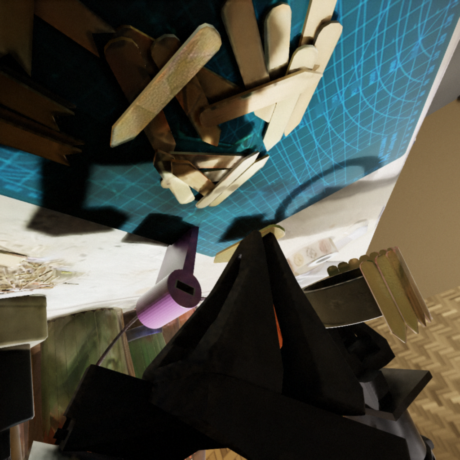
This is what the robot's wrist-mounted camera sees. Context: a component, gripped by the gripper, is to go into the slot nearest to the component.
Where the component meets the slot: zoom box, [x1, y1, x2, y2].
[150, 230, 250, 330]
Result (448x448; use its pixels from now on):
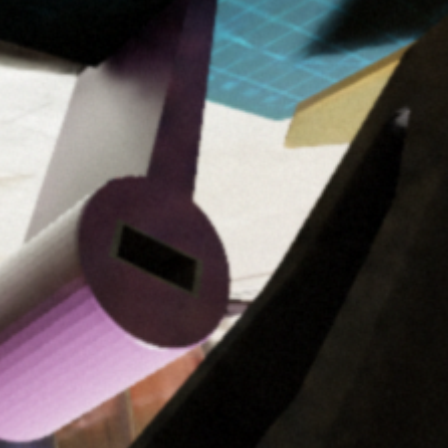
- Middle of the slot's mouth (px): [158, 259]
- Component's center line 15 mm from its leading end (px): [351, 110]
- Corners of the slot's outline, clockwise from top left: [123, 224], [196, 261], [192, 292], [116, 256]
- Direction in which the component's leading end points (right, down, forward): [-0.63, 0.37, 0.68]
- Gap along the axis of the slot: 31 mm
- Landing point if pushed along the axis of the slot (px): [161, 230]
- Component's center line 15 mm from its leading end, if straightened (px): [356, 93]
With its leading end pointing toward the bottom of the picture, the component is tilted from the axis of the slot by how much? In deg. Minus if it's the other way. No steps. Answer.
-6
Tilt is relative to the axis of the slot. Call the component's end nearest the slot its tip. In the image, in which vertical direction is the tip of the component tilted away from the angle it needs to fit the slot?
Up
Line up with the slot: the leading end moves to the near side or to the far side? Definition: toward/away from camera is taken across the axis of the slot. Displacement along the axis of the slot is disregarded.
Near side
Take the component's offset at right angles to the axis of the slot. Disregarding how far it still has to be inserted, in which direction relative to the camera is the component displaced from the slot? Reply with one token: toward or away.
away
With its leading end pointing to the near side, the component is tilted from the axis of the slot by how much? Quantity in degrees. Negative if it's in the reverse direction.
-11
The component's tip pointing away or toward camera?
away
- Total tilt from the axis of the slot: 12°
